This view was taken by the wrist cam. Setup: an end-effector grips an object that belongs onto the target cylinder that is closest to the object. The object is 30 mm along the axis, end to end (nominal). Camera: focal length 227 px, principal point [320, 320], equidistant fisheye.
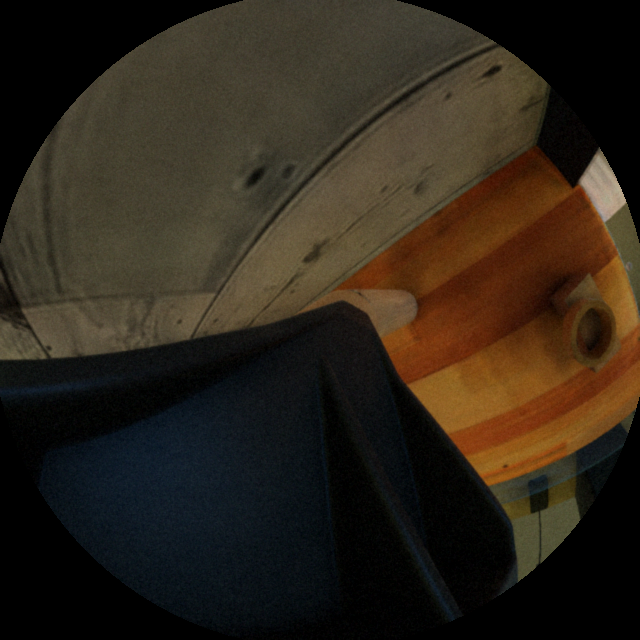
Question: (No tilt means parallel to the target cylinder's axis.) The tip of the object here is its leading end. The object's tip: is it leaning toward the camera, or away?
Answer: away
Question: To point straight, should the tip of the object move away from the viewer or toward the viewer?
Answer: toward
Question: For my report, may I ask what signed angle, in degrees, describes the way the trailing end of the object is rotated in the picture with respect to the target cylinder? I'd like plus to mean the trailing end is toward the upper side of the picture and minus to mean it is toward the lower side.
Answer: -15°
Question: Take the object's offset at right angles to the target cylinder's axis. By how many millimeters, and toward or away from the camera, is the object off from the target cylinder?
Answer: 3 mm toward the camera.
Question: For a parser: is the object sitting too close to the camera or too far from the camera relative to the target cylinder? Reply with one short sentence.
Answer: It is too close to the camera.
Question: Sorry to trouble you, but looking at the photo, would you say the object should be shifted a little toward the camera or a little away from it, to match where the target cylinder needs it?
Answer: away
